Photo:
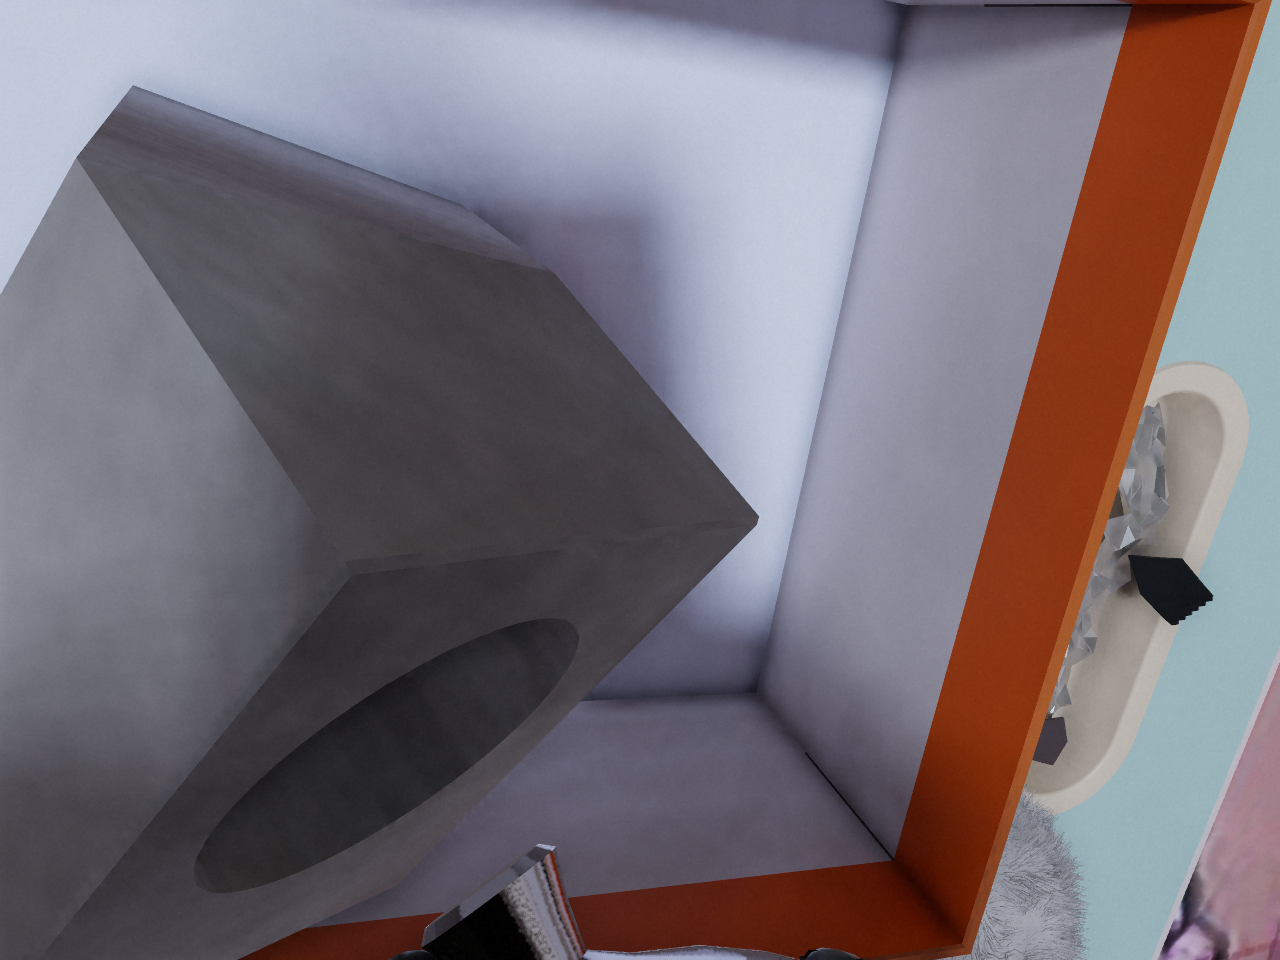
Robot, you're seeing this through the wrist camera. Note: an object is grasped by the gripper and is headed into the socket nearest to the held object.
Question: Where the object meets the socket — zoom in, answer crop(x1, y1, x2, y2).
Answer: crop(0, 260, 700, 960)
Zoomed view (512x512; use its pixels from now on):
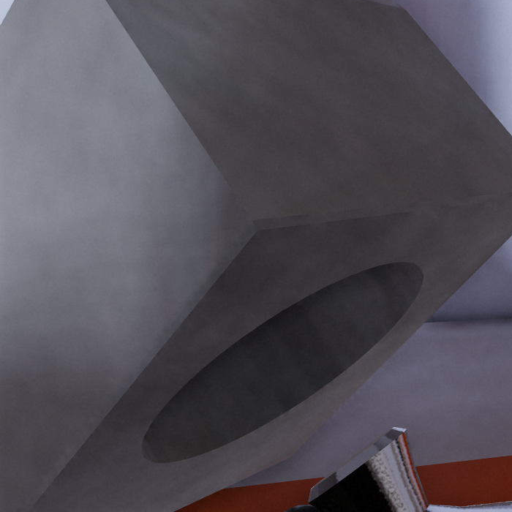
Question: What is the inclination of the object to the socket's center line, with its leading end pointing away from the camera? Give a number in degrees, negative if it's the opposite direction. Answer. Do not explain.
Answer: -10
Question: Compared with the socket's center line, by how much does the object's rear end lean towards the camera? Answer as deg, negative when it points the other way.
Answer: -10
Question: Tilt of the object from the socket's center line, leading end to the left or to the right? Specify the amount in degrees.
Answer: 0 deg
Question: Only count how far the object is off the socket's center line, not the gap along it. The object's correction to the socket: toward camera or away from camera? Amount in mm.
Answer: Toward camera, 2.0 mm.
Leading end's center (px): (353, 457)
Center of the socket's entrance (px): (294, 363)
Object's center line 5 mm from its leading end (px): (378, 496)
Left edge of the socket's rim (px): (149, 461)
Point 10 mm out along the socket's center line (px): (341, 437)
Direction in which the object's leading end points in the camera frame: [-0.58, -0.80, 0.18]
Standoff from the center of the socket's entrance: 12.2 mm
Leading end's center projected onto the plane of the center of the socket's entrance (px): (295, 367)
